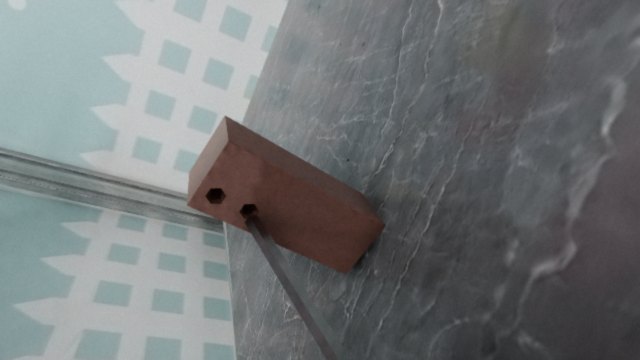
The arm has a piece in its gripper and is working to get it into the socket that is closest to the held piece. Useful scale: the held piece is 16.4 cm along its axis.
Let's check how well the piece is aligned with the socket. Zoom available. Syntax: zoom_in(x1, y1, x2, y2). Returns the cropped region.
zoom_in(210, 180, 310, 280)
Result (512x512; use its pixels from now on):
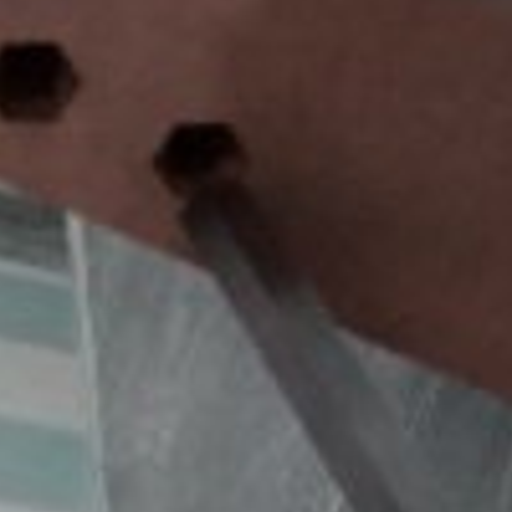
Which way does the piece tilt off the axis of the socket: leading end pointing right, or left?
left
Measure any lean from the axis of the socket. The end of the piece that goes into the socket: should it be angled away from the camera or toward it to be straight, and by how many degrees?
Away from the camera, 4°
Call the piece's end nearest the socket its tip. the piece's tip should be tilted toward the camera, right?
no
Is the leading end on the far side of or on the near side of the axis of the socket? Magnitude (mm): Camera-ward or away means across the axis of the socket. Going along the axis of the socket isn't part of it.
far side, 2.3 mm
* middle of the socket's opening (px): (201, 160)
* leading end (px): (217, 210)
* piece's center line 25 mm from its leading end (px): (371, 455)
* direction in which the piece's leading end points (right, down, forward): [-0.47, -0.46, 0.76]
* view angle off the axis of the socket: 32 deg
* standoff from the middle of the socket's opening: 2.5 mm
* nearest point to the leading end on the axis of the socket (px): (205, 181)
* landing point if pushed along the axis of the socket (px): (213, 189)
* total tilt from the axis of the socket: 14 deg
